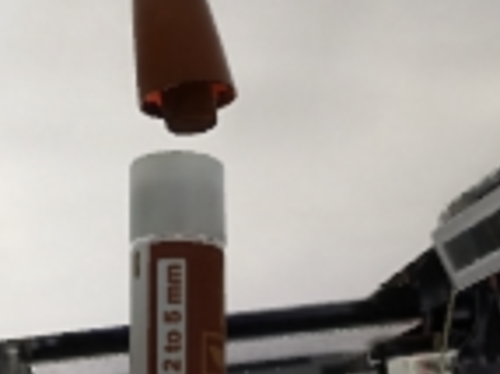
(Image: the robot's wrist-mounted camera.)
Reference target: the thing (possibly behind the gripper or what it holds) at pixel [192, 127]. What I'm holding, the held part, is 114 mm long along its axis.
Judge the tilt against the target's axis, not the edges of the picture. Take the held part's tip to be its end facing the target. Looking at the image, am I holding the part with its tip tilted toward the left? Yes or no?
No

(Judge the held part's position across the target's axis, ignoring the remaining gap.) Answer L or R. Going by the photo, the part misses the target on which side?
L
